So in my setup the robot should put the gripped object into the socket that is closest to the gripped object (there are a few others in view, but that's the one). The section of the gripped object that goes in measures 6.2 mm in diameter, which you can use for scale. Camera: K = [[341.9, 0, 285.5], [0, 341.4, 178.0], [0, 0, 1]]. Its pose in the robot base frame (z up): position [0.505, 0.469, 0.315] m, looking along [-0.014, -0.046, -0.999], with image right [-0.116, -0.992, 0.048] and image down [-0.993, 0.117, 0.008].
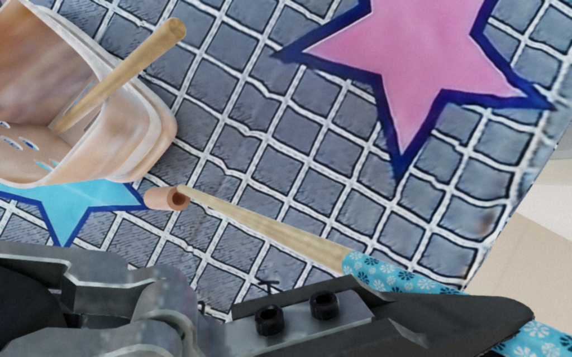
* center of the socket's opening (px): (178, 198)
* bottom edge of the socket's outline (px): (179, 205)
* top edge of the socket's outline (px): (178, 191)
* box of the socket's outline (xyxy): [172, 191, 185, 205]
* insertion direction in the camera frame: [-0.65, 0.04, 0.76]
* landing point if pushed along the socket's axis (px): (179, 188)

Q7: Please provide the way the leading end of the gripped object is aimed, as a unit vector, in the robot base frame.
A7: [0.18, 0.53, -0.83]

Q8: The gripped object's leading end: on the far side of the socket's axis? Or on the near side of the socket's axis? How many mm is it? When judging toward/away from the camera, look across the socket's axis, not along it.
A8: far side, 0.7 mm

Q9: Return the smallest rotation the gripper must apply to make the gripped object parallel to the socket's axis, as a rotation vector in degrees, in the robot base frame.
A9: [5, 7, 6]

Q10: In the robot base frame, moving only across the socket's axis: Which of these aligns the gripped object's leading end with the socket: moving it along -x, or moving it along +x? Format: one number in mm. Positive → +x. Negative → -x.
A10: -7.1

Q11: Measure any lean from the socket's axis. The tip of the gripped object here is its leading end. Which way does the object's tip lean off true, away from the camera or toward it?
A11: Away

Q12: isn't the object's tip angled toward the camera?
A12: no

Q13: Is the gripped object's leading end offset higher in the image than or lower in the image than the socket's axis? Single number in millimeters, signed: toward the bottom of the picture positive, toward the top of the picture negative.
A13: -7.2

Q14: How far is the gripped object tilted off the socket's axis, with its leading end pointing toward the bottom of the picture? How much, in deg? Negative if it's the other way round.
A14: -10
